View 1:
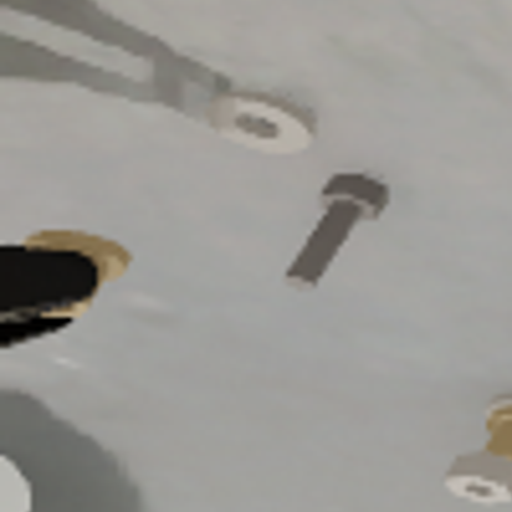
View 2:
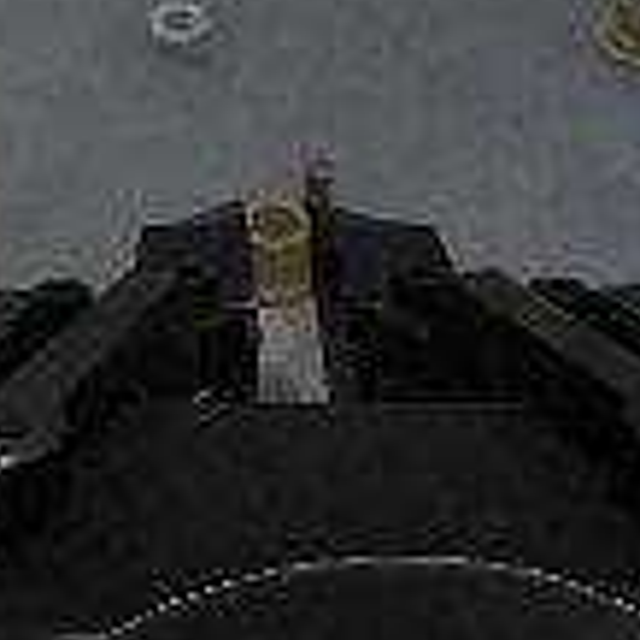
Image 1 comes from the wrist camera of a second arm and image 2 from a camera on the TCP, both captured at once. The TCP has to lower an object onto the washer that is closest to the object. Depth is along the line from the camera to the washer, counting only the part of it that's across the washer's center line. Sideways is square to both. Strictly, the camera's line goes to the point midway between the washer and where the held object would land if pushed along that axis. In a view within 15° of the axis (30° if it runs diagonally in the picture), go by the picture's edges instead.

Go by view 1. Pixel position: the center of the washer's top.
(257, 126)
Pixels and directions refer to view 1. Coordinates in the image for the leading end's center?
(78, 250)
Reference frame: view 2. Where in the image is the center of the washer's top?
(242, 336)
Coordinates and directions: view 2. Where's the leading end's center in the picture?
(274, 272)
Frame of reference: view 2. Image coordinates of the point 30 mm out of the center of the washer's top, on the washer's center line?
(243, 198)
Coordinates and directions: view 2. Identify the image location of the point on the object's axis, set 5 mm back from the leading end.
(274, 244)
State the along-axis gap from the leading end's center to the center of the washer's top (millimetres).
26.5
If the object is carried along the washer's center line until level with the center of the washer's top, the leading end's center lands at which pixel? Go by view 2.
(271, 394)
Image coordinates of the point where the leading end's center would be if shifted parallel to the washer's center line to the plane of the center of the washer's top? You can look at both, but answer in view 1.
(183, 112)
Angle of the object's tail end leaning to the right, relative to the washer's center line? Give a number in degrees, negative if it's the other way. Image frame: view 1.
7
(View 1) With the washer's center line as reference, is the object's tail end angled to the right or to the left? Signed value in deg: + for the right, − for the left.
7
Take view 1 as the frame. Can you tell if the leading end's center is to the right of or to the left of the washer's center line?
left
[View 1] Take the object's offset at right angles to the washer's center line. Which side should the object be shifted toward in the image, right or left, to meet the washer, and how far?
Right, 10.1 mm
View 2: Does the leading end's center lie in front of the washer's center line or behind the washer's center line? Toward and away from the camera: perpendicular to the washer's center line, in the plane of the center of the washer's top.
in front
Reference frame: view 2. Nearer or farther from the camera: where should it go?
farther
